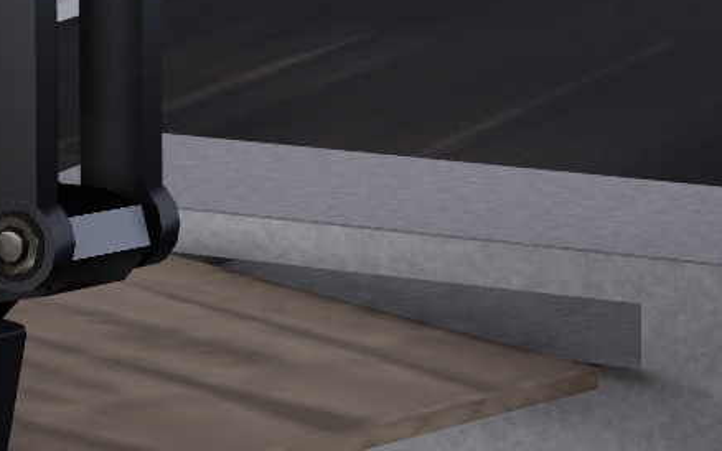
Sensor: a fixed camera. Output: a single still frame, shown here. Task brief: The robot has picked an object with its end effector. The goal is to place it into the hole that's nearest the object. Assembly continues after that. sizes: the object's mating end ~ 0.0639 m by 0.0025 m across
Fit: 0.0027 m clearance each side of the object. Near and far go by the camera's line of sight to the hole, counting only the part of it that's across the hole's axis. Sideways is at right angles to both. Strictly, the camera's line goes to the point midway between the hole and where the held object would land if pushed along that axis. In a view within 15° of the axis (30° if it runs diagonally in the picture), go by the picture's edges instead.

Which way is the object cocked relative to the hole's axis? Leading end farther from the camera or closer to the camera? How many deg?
4 degrees farther

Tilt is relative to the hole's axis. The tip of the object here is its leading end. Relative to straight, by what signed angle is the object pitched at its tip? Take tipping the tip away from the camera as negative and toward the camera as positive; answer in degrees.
-4°

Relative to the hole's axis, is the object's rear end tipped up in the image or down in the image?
Up

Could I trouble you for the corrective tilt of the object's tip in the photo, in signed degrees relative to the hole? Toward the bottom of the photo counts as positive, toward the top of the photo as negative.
-7°

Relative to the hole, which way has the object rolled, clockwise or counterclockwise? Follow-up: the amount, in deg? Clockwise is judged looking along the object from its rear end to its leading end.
8 degrees clockwise

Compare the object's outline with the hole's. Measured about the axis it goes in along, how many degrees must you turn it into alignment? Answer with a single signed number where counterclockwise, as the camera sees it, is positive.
+8 degrees

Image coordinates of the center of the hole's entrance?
(375, 305)

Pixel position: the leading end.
(356, 314)

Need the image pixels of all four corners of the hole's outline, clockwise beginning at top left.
(124, 246), (641, 303), (641, 369), (126, 308)

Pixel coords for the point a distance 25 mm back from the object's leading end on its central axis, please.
(253, 335)

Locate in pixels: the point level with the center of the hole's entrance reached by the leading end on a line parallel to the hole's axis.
(378, 303)

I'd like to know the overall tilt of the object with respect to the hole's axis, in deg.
8
